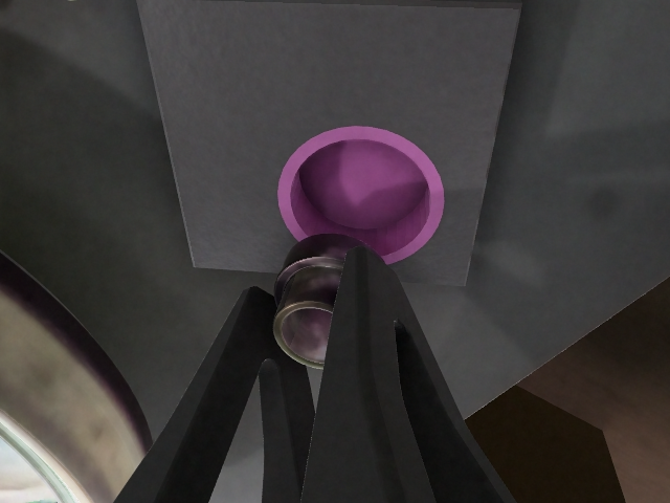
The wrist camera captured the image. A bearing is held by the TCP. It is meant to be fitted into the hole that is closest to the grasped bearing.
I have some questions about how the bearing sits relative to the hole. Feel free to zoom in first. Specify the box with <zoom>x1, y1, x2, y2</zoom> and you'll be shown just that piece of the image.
<zoom>170, 70, 580, 480</zoom>
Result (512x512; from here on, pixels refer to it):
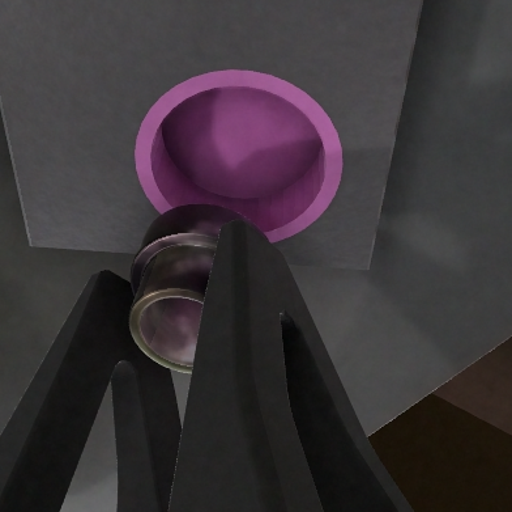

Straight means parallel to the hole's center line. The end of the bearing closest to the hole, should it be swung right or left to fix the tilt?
It should be swung left.

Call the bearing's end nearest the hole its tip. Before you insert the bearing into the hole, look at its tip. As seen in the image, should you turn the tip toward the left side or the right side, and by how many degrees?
The left side, 6 degrees

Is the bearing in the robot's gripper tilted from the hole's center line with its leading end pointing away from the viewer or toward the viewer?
away

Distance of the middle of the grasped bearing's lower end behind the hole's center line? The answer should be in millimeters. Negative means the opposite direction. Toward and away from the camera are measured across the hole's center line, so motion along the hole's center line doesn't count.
16.9

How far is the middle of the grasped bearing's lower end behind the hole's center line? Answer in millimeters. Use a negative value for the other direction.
16.9

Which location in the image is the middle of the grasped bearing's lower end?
[209, 259]

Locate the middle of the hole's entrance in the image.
[237, 166]

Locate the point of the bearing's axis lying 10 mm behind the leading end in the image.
[197, 295]

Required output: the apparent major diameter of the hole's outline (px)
176

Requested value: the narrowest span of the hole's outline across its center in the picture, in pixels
148

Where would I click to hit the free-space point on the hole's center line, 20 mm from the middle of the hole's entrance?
[227, 241]

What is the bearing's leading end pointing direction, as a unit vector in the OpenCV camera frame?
[0.21, -0.57, 0.80]

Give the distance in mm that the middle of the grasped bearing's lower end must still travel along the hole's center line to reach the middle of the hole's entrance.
5.4 mm

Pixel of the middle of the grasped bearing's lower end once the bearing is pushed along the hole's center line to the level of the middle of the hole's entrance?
[212, 240]

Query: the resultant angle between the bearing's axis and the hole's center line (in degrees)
6
